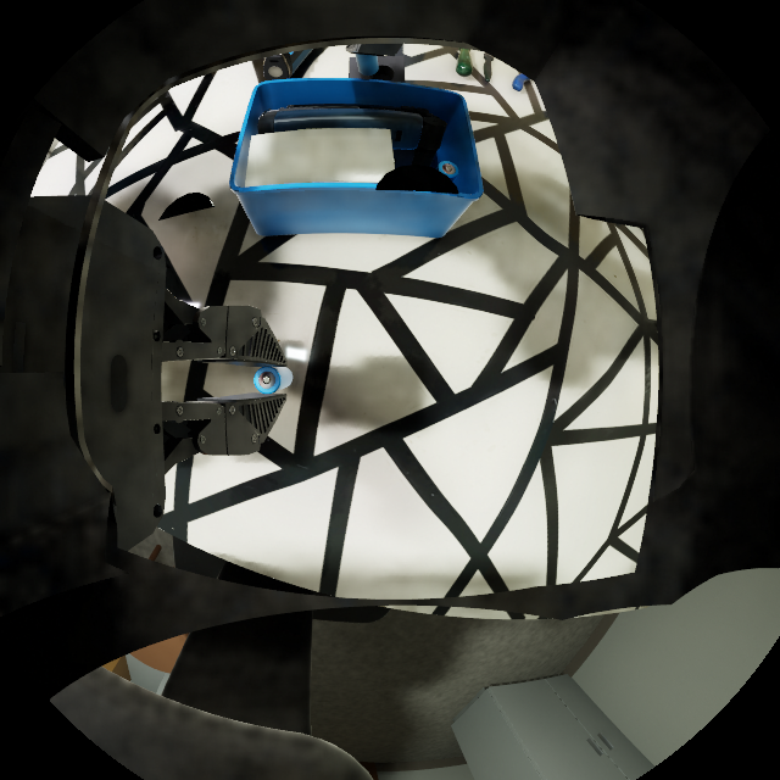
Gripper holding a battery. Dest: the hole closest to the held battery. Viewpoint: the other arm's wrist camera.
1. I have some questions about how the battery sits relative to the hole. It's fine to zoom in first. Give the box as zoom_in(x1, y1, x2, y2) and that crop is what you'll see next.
zoom_in(280, 20, 410, 150)
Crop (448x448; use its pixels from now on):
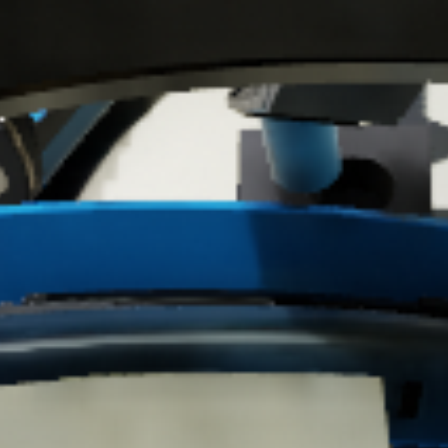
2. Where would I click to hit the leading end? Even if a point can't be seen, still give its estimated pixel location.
(306, 168)
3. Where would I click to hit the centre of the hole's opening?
(352, 187)
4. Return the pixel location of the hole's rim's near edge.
(354, 218)
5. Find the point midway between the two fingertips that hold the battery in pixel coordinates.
(289, 68)
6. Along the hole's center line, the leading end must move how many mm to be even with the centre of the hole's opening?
Can't tell exactly from this far: roughly 0 to 23 mm. A closer look would help.
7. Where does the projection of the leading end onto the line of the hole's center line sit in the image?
(351, 166)
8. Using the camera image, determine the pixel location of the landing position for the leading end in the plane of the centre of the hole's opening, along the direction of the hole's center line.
(308, 189)
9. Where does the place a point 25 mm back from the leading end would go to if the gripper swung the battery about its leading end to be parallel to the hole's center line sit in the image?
(301, 125)
